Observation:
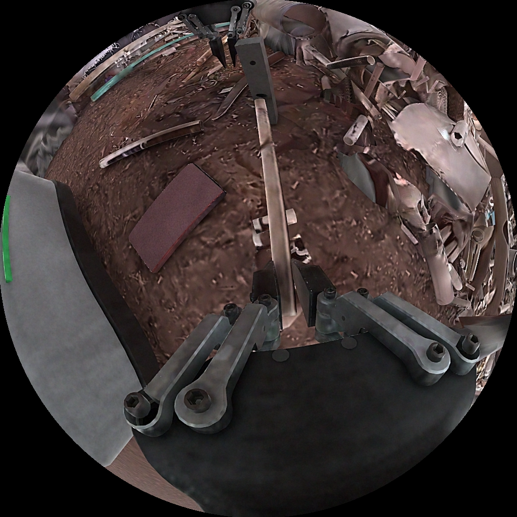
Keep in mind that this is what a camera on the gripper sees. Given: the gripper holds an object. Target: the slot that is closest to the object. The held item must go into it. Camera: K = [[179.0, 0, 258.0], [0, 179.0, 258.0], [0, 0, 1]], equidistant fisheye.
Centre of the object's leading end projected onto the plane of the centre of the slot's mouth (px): [260, 95]
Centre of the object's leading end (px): [259, 99]
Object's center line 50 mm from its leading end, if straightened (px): [254, 123]

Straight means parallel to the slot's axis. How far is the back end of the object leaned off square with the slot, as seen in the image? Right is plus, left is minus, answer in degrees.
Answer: 9°
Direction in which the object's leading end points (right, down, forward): [-0.07, -0.97, 0.22]
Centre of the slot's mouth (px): [261, 95]

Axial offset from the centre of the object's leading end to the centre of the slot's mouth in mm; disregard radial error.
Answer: Unclear from this far: about 1 to 30 mm. A closer look would settle it.

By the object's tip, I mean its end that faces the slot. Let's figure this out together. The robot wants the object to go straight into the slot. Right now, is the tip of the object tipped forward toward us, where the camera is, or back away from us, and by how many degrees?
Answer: Back away from us, 16 degrees.

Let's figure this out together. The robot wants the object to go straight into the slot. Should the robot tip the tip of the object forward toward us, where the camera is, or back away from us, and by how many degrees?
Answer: Forward toward us, 16 degrees.
